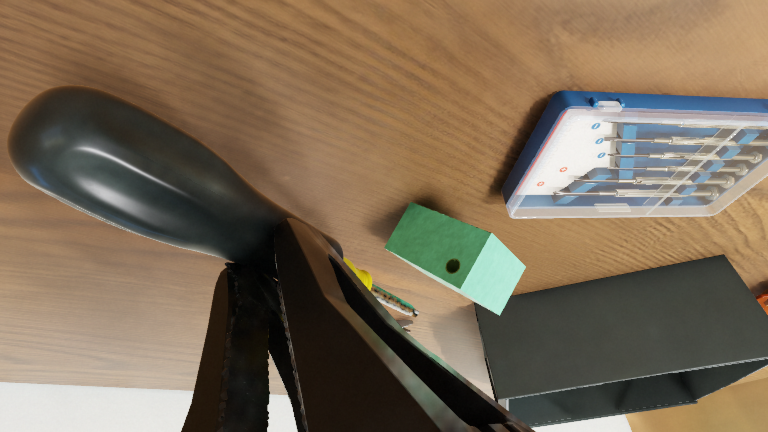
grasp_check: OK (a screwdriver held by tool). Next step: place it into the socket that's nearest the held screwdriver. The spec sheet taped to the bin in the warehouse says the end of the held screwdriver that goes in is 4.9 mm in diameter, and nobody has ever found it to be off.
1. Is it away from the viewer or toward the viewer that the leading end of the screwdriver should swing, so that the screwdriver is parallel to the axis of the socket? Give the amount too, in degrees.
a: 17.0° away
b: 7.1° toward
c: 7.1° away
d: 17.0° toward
b
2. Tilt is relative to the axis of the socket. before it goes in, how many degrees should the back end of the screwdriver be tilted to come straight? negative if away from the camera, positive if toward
-7.1°
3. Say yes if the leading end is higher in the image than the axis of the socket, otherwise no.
No
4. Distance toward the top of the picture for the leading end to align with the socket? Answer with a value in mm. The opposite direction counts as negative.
27.0
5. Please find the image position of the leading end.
[417, 314]
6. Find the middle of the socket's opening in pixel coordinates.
[452, 266]
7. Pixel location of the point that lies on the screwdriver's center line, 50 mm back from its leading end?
[356, 283]
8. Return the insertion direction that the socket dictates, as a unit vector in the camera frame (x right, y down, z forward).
[0.58, 0.43, 0.69]
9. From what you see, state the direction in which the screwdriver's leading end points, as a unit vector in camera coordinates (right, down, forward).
[0.49, 0.40, 0.77]
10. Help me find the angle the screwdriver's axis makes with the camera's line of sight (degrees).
28.0°
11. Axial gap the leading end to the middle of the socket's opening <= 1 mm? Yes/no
No
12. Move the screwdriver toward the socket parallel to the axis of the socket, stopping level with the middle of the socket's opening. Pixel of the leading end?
[429, 320]
